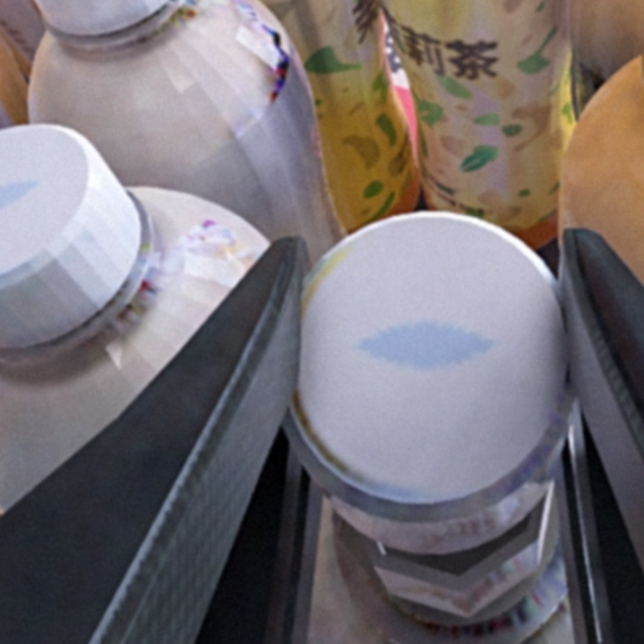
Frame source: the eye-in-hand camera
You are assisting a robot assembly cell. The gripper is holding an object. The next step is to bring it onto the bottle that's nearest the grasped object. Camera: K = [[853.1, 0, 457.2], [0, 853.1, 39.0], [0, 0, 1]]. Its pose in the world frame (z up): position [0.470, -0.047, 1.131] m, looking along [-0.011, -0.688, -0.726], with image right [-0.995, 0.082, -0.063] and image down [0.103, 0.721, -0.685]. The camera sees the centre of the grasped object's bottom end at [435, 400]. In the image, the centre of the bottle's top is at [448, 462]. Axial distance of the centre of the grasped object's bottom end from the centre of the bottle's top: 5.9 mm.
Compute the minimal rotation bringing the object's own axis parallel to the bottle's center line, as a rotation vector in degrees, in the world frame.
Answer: [5, 1, 0]
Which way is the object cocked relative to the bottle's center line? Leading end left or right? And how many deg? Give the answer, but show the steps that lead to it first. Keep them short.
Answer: Leading end at [435, 400]
10 mm back along its center line: [430, 372]
If it were straight, that would be at [428, 364]
The difference has a component of 0.5 px right
At about 9.44 px/mm, that's 0.5 / 9.44 = 0.1 mm
Its tail end leans asin(0.1 / 10) = 1° that way, so its leading end points left
Answer: 1° left
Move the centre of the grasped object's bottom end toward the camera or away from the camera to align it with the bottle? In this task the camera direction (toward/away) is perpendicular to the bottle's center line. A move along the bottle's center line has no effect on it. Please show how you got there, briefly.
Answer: Leading end at [435, 400], bottle at [448, 462]
Gap along the axis ≈ 5.9 mm
Pushed straight on, it lands at [439, 418]
Its miss has a component of 44.6 px away from the camera
Scale that way ≈ 8.78 px/mm
Offset = 44.6 / 8.78 = 5.1 mm
Answer: Toward
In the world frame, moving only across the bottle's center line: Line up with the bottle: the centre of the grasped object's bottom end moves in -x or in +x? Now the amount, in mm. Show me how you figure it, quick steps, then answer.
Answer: Move right ≈ -0.1 mm, along [-0.99, -0.15, 0.00]
Move away from the camera ≈ -5.1 mm, along [0.15, -0.99, 0.00]
x: -0.1 × -0.99 + -5.1 × 0.15 = -0.7 mm
Answer: 0.7 mm -x
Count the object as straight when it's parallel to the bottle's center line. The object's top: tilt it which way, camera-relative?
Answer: Away from the camera.
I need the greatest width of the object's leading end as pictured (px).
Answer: 283
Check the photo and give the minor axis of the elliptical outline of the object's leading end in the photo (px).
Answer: 266
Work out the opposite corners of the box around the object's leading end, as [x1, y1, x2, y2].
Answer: [303, 273, 570, 555]
